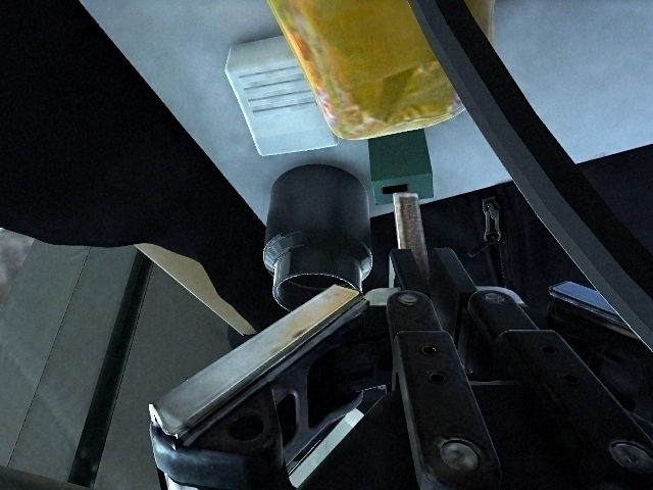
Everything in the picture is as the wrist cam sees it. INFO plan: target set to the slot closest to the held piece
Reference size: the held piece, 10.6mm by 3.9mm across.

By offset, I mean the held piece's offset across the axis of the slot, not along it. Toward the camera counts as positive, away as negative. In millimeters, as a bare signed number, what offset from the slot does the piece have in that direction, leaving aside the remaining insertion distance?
4.2
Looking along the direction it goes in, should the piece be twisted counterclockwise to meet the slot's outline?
Yes.
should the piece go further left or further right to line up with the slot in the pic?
further left
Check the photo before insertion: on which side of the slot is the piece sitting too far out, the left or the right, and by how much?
The right, 3.7 mm
